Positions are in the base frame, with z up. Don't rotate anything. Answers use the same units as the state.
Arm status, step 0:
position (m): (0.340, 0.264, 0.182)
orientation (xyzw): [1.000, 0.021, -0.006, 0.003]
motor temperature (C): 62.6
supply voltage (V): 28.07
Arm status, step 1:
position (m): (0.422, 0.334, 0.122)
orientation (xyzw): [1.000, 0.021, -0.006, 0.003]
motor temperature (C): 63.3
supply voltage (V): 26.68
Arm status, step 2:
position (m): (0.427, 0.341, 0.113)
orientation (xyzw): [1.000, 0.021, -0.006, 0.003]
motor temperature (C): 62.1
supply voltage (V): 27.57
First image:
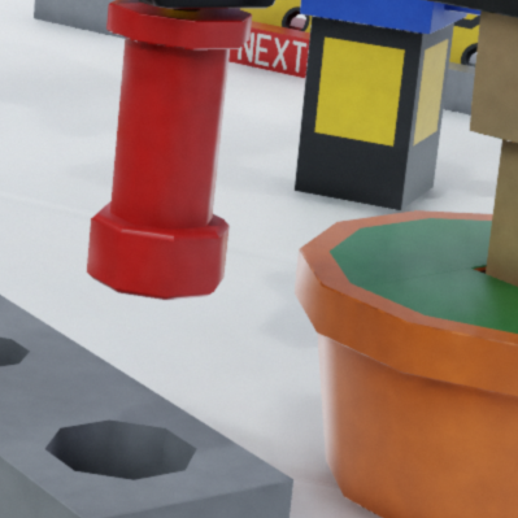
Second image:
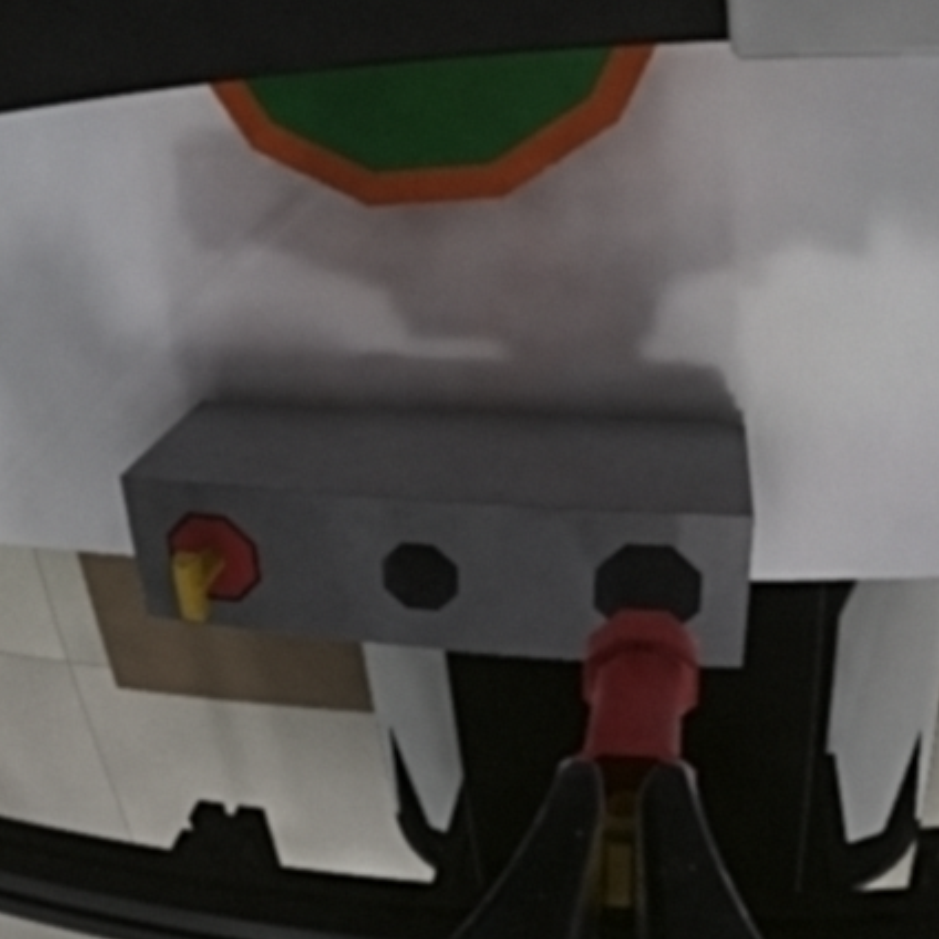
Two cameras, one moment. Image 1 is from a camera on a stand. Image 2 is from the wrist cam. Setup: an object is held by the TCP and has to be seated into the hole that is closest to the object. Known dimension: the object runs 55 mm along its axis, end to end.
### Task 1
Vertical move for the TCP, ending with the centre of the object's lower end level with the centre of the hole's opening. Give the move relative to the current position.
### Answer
(0.000, 0.000, -0.026)

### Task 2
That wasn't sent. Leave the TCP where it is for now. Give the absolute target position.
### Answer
(0.427, 0.341, 0.113)

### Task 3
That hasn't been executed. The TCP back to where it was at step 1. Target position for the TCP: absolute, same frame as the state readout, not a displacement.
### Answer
(0.422, 0.334, 0.122)
